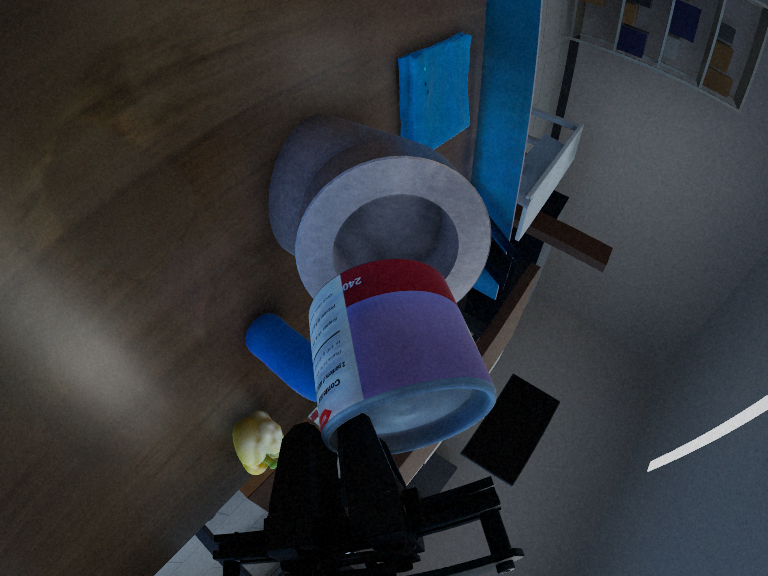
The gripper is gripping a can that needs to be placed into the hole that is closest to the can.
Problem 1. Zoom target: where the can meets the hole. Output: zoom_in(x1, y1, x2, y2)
zoom_in(200, 150, 550, 500)
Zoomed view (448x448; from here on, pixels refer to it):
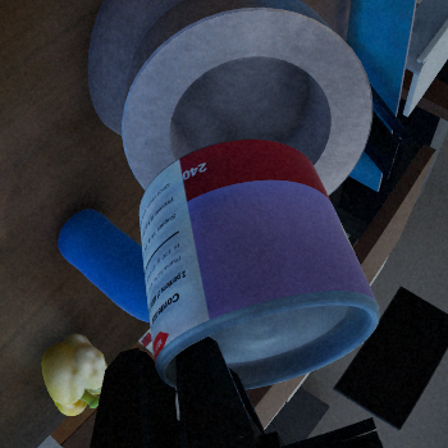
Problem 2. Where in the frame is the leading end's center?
(230, 204)
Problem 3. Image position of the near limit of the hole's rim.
(234, 59)
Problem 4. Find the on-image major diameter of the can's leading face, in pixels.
183
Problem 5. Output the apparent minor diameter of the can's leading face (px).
110
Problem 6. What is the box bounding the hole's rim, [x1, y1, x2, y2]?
[169, 57, 331, 198]
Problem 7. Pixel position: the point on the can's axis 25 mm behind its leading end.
(247, 265)
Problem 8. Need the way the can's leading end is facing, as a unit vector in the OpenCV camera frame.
[-0.22, -0.74, 0.64]
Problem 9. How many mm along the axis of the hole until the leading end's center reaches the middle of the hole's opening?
35.0 mm
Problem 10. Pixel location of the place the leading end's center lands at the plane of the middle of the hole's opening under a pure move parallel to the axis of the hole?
(219, 149)
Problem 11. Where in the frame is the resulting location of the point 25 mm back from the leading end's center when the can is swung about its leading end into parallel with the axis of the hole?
(241, 255)
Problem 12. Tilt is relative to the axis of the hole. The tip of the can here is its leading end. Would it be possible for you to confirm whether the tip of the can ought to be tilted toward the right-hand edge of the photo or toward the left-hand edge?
It ought to be tilted toward the right-hand edge.
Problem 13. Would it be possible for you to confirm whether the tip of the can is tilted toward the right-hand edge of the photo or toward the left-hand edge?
It is tilted toward the left-hand edge.
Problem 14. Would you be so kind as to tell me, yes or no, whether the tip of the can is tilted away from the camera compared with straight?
No
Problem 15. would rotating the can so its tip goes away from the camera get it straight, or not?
yes
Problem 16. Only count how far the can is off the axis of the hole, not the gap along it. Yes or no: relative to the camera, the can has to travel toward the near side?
Yes
